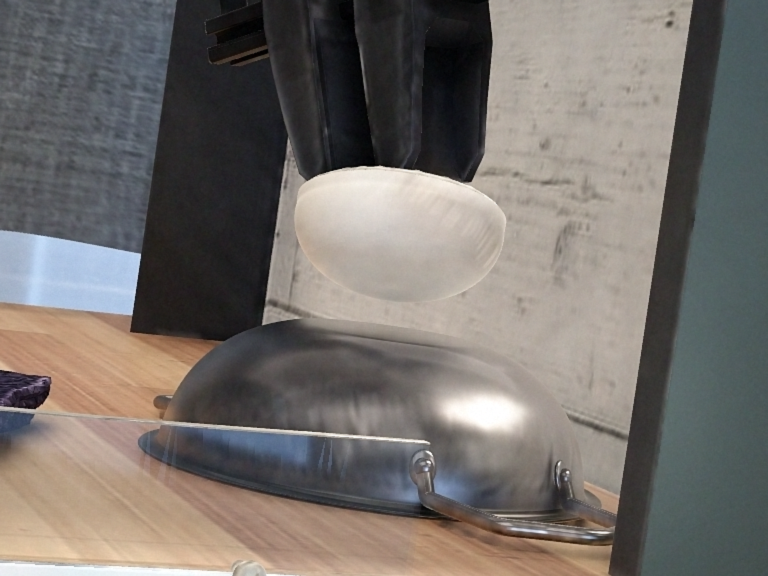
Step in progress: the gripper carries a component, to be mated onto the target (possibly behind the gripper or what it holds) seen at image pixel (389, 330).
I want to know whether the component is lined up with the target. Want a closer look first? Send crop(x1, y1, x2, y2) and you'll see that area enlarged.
crop(150, 60, 590, 500)
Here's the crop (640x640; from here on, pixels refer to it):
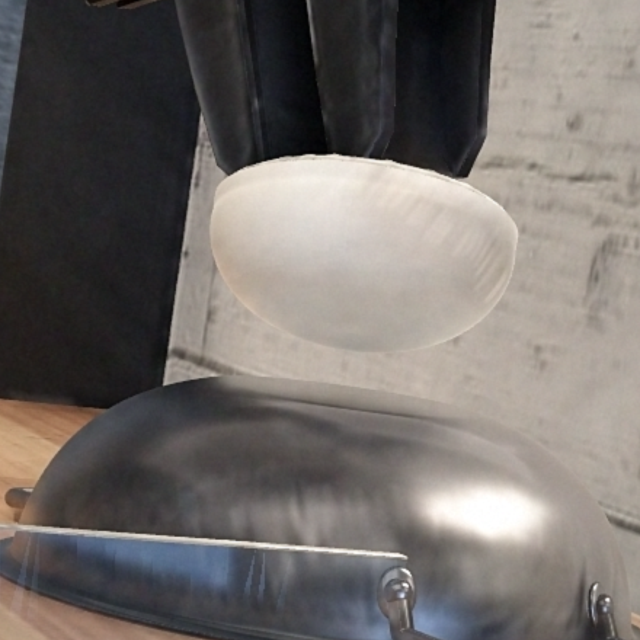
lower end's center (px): (347, 335)
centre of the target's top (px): (349, 393)
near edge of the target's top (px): (347, 406)
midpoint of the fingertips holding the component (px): (355, 175)
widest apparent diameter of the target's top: 302 px
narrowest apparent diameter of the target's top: 24 px
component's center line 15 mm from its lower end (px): (362, 238)
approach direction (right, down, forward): [-0.14, 0.99, 0.06]
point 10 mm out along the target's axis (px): (358, 325)
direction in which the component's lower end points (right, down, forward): [-0.15, 0.95, -0.28]
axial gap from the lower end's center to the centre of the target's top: 8.2 mm
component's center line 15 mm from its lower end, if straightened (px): (361, 233)
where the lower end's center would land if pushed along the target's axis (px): (339, 391)
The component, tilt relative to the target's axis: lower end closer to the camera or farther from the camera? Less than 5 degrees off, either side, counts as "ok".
closer
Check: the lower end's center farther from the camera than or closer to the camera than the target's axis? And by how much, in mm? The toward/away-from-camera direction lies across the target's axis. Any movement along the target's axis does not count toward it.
Can't tell exactly from this view: somewhere between 3.0 mm closer and 9.0 mm farther. I'd look again from closer, or from another side.
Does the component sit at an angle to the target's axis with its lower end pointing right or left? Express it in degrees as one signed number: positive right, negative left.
-1
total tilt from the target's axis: 19 degrees
